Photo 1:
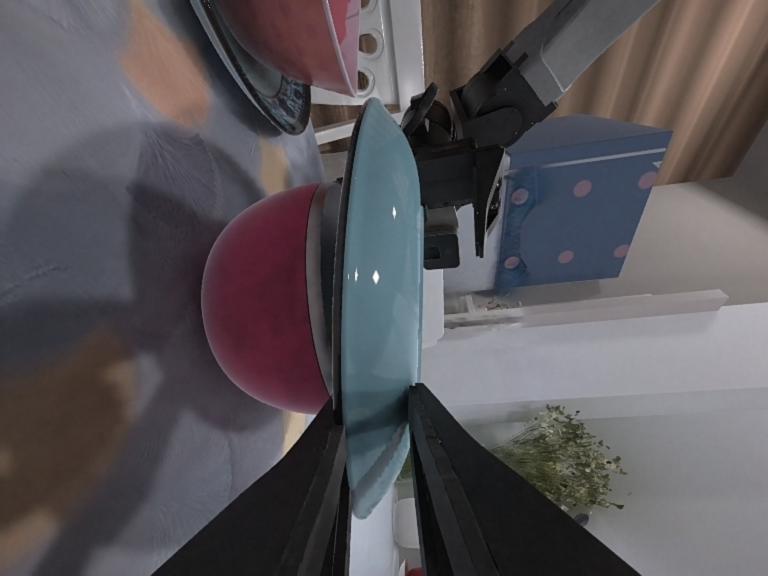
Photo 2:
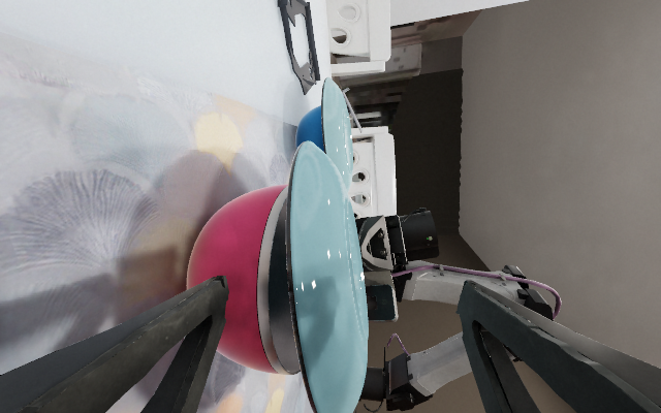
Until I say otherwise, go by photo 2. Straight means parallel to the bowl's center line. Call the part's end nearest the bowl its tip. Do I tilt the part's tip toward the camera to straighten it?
No.
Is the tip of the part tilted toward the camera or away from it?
toward
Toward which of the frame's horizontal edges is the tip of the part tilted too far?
Toward the bottom edge
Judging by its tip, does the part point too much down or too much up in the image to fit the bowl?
down
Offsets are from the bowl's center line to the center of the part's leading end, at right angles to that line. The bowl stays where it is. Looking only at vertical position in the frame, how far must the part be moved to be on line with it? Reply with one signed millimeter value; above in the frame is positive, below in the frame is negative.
-2.4 mm
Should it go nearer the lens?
Yes
